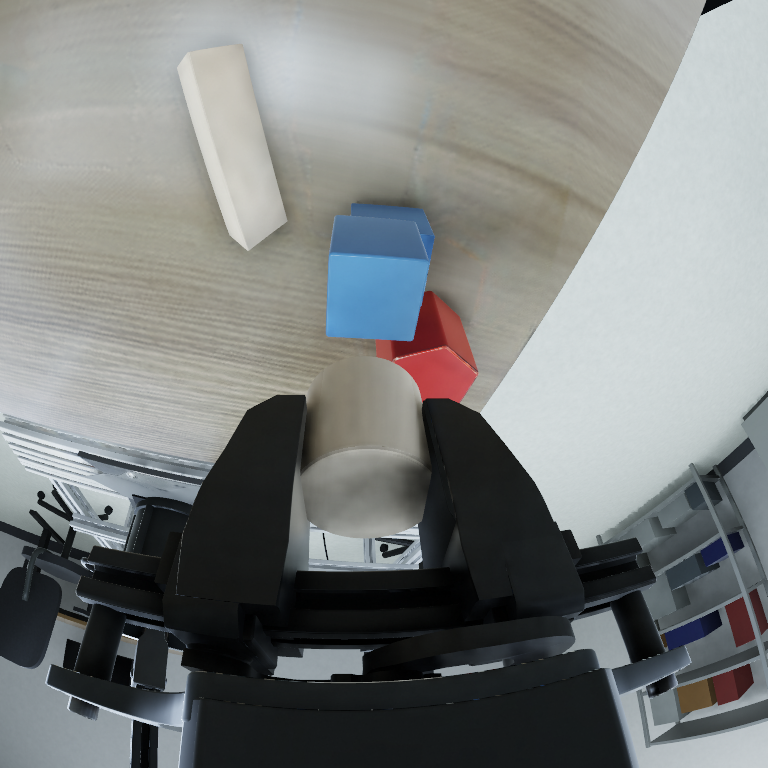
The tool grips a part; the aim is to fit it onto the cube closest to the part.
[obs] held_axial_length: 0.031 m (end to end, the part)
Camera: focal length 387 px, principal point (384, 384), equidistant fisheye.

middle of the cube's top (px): (374, 301)
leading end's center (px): (363, 404)
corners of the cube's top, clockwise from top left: (328, 252), (431, 260), (413, 342), (324, 338)
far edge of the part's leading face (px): (366, 445)
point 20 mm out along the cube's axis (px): (377, 345)
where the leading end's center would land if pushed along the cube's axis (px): (361, 337)
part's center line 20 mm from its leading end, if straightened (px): (365, 471)
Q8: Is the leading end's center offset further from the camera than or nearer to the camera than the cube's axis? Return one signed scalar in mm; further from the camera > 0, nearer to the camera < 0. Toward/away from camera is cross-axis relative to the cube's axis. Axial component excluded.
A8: +13.1
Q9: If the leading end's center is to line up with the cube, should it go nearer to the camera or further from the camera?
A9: nearer
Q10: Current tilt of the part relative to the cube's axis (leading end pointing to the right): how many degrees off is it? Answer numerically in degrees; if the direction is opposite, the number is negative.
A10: 0
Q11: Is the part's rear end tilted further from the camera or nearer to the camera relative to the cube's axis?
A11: nearer
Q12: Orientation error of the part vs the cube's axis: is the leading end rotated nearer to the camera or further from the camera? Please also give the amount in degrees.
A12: further, 11°
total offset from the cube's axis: 13.8 mm
